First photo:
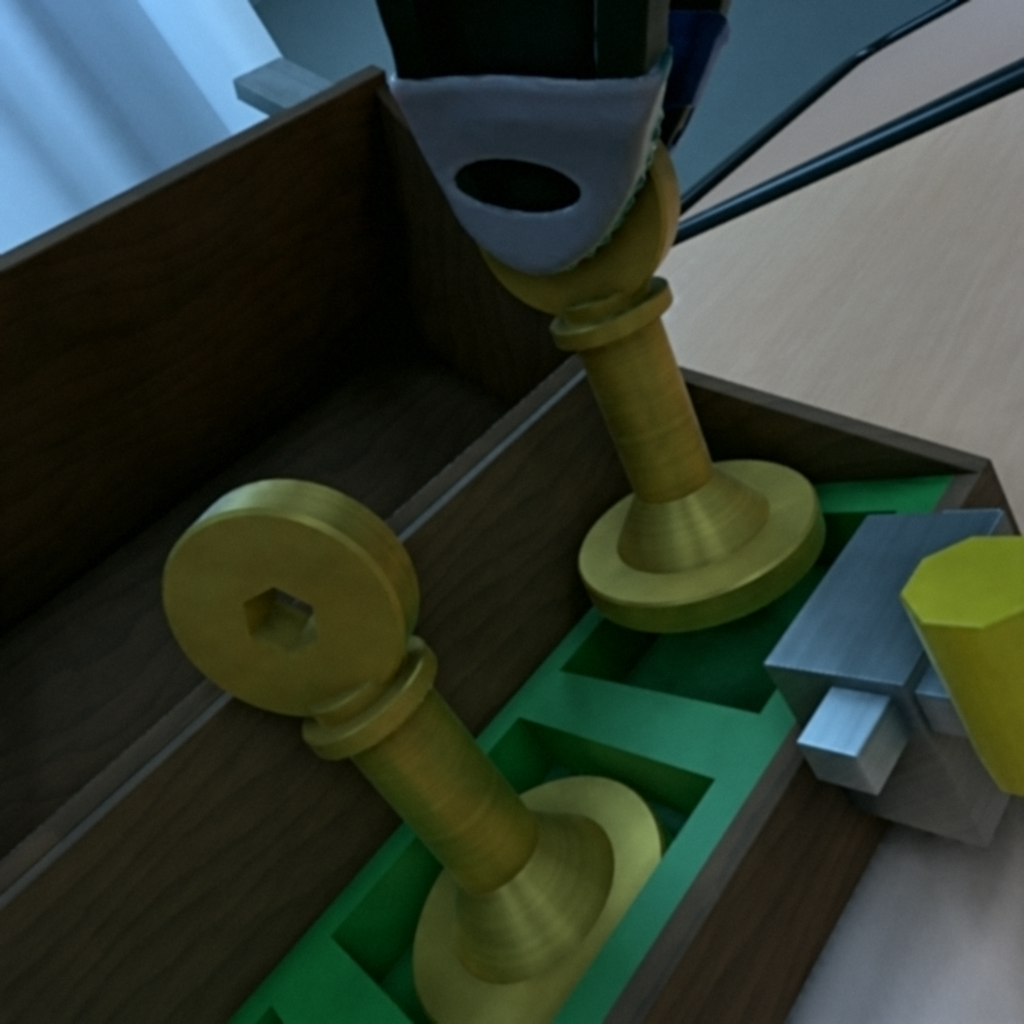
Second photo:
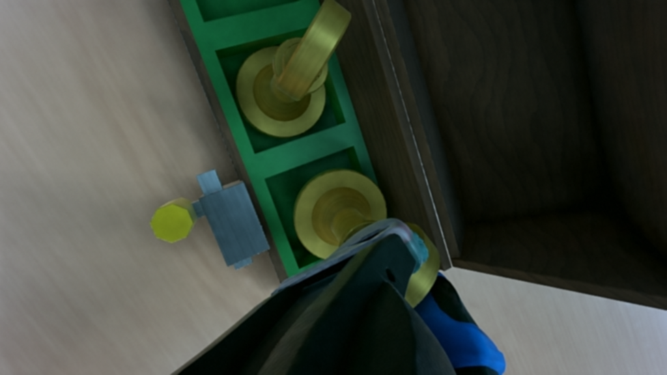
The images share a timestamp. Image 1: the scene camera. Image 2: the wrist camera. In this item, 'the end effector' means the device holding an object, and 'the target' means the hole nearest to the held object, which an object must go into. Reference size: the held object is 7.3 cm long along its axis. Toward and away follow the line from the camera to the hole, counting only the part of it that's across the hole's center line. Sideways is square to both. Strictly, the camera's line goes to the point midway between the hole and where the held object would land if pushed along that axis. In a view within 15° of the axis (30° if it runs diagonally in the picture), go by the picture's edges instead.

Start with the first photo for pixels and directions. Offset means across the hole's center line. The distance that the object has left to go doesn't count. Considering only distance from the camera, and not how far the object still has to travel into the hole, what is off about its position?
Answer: It is too far from the camera
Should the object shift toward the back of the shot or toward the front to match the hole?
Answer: Toward the front
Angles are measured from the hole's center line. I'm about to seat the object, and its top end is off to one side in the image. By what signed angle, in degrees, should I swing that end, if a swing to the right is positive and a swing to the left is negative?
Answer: -8°
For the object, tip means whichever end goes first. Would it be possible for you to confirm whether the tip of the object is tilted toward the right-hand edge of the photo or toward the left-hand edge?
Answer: It is tilted toward the left-hand edge.
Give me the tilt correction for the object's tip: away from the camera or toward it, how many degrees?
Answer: Toward the camera, 5°
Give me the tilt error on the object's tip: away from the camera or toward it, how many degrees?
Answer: Away from the camera, 5°
